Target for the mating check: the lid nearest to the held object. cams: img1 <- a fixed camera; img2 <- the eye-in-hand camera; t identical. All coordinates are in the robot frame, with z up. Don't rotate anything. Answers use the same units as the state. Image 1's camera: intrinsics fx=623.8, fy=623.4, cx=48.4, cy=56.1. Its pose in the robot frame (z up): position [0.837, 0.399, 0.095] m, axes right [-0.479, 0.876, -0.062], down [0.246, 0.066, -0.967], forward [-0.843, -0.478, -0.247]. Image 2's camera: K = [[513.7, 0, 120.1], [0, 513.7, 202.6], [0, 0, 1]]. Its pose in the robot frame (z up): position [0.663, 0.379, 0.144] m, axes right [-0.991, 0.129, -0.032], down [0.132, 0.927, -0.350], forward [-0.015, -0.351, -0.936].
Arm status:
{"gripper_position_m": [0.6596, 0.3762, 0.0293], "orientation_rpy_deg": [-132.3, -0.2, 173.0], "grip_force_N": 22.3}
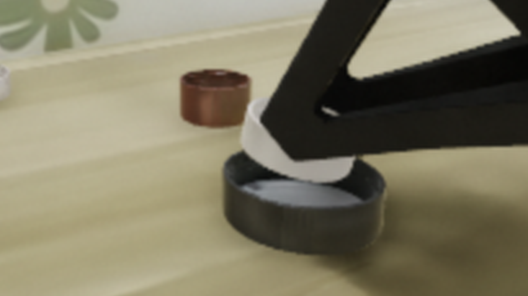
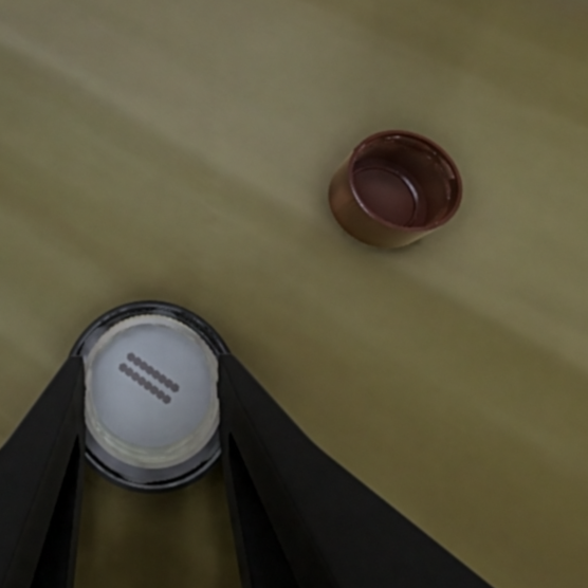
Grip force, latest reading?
22.3 N

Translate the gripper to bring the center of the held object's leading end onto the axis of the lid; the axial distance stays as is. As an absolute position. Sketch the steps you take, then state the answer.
Now at [0.6596, 0.3762, 0.0293]
Move by [0.0002, 0.0021, 0.0000]
x: 0.6596 + 0.0002 = 0.6598
y: 0.3762 + 0.0021 = 0.3783
z: 0.0293 + 0.0000 = 0.0293
So: [0.6598, 0.3783, 0.0293]

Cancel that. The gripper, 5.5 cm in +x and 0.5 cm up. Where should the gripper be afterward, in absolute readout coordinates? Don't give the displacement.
[0.7146, 0.3762, 0.0343]
